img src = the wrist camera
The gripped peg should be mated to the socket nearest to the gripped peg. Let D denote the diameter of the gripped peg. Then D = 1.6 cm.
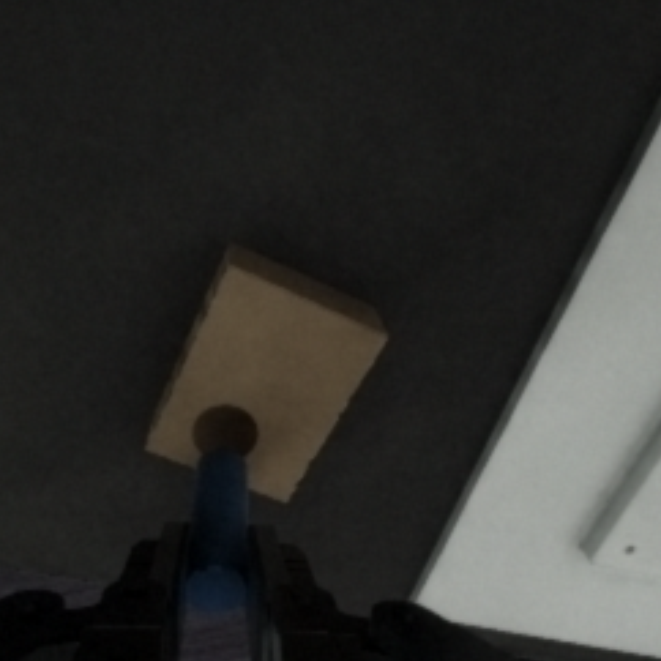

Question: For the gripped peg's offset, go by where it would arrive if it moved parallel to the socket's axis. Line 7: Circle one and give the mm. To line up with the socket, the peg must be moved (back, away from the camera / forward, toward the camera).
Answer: Forward, toward the camera, 12.2 mm
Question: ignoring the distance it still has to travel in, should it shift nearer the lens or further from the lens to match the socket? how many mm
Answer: nearer the lens, 12.2 mm
